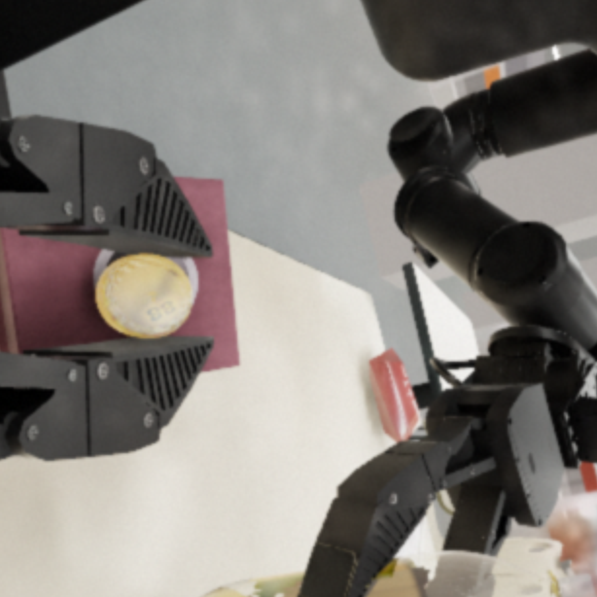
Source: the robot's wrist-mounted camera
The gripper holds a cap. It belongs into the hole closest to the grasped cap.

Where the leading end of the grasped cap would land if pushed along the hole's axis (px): (130, 295)
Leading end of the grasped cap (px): (141, 296)
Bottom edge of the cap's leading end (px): (142, 336)
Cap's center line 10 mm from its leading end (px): (146, 296)
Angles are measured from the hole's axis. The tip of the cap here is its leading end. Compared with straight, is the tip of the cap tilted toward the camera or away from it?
The tip is tilted 6° away from the camera.
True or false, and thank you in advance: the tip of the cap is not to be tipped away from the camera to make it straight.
True
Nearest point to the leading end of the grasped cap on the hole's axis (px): (160, 279)
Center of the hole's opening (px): (149, 280)
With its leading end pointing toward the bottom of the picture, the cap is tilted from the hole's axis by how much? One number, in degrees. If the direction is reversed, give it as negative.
0
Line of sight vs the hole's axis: 18 deg
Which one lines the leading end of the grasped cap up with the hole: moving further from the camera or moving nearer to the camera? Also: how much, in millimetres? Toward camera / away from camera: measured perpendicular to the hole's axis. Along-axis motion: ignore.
7 mm further
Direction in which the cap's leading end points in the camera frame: [-0.57, -0.07, 0.82]
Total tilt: 6 deg
